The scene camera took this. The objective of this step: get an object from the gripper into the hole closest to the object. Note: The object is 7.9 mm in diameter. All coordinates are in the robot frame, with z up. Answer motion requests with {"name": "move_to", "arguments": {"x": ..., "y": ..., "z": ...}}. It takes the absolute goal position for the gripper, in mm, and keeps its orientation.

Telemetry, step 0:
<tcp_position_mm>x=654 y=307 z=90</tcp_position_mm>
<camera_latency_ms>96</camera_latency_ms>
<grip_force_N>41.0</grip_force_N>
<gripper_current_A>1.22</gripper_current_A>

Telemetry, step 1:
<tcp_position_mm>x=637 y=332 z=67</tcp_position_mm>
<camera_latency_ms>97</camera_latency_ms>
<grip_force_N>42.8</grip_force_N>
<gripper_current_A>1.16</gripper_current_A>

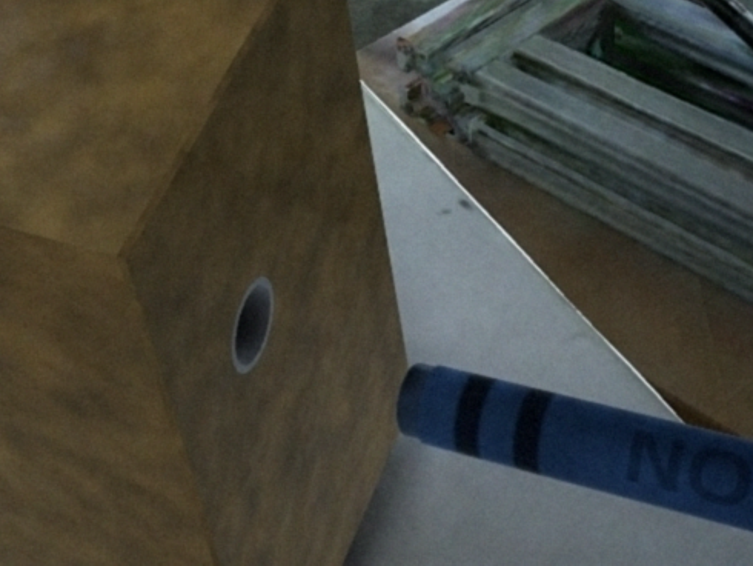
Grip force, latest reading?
42.8 N
